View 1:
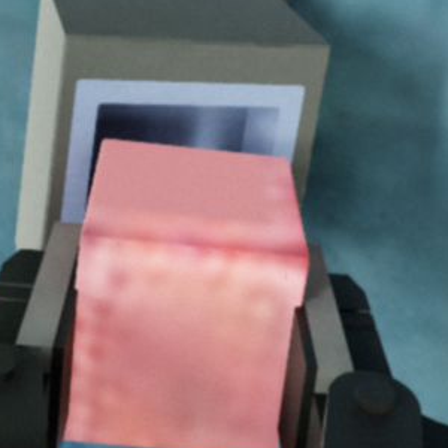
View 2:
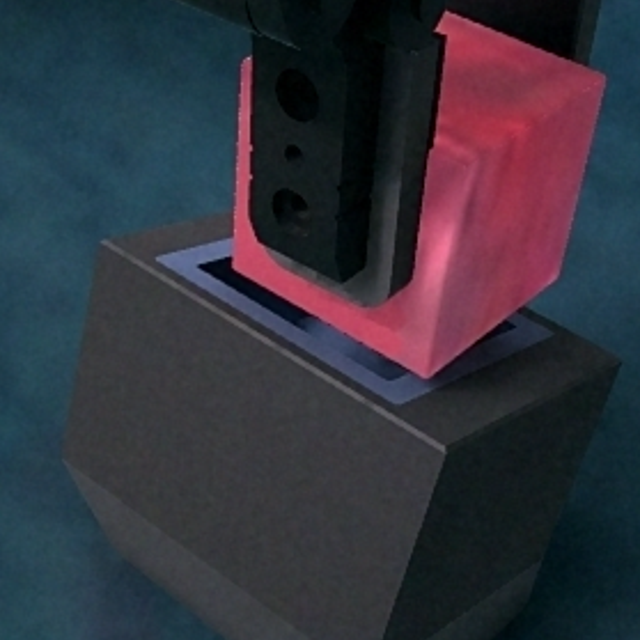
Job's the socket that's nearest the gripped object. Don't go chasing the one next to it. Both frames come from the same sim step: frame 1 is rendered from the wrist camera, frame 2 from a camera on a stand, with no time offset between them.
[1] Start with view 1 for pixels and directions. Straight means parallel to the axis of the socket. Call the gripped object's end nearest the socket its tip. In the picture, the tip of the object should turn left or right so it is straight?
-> left
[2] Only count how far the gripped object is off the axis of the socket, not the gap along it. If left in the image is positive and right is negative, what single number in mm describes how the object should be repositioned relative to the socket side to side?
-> -2.1 mm
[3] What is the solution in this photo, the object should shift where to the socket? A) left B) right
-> B
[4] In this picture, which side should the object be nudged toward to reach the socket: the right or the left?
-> It should be nudged toward the right.
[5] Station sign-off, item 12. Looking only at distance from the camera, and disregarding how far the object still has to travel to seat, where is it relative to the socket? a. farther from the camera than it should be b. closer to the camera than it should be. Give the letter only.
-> a
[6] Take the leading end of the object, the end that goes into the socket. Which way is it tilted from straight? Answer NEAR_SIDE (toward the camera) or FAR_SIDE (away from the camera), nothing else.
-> FAR_SIDE
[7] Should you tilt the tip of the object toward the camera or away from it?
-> toward
